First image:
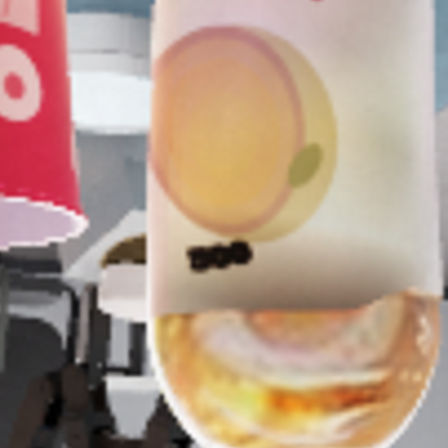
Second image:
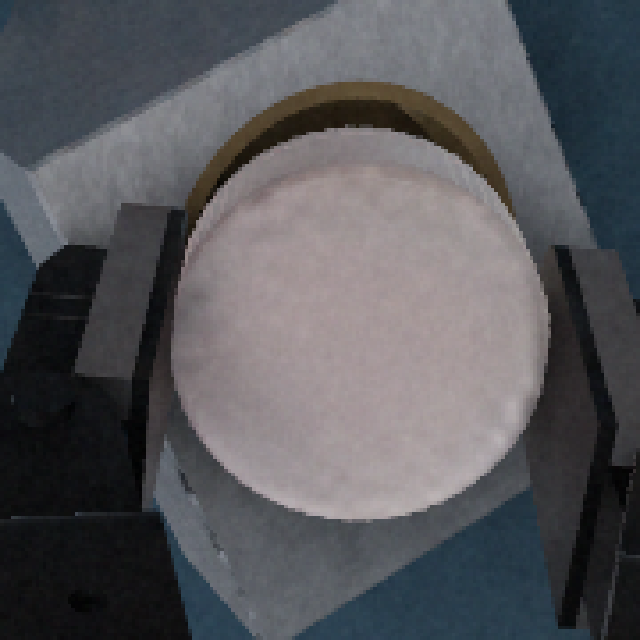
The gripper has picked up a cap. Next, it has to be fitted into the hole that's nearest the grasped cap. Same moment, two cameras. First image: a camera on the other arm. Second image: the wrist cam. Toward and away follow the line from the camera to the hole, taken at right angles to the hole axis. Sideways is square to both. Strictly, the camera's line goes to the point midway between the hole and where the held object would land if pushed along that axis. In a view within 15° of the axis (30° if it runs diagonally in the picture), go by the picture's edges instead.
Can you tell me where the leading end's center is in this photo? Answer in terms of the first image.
(141, 277)
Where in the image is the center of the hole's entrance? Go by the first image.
(143, 257)
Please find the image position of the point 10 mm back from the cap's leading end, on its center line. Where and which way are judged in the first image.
(138, 296)
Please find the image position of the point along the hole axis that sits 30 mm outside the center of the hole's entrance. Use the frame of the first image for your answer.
(155, 311)
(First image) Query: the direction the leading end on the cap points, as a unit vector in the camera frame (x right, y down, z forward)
[0.10, -0.96, 0.26]
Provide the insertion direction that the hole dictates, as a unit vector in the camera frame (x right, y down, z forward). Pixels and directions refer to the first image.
[-0.25, -0.87, 0.41]
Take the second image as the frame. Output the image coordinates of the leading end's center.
(355, 298)
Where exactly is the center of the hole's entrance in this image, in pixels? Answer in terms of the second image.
(350, 270)
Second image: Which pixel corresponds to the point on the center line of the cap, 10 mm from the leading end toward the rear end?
(358, 327)
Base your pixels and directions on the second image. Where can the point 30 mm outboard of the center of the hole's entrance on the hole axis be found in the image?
(472, 340)
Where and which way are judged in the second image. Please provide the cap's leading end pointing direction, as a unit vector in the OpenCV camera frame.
[-0.01, -0.27, 0.96]
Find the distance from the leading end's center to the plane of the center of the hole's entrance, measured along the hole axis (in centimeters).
0.92
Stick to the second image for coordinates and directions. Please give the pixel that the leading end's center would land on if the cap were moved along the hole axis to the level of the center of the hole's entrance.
(322, 278)
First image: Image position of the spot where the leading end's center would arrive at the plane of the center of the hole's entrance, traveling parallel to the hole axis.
(138, 261)
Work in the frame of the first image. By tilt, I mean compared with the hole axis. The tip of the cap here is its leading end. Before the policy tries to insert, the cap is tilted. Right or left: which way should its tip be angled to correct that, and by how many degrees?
Left, 20.0 degrees
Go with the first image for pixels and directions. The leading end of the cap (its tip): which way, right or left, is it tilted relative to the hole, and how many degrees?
Right, 20.0°
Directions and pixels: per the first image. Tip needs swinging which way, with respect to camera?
Away from the camera.
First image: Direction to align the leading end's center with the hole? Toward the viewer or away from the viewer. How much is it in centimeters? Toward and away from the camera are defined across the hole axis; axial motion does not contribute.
0.19 cm toward
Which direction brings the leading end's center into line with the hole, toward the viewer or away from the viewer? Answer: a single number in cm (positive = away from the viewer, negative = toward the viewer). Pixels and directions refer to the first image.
-0.19
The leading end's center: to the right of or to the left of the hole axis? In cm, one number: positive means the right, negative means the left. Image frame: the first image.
-0.30
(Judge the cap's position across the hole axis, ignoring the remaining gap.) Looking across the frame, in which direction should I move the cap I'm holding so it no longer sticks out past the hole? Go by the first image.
To the right.
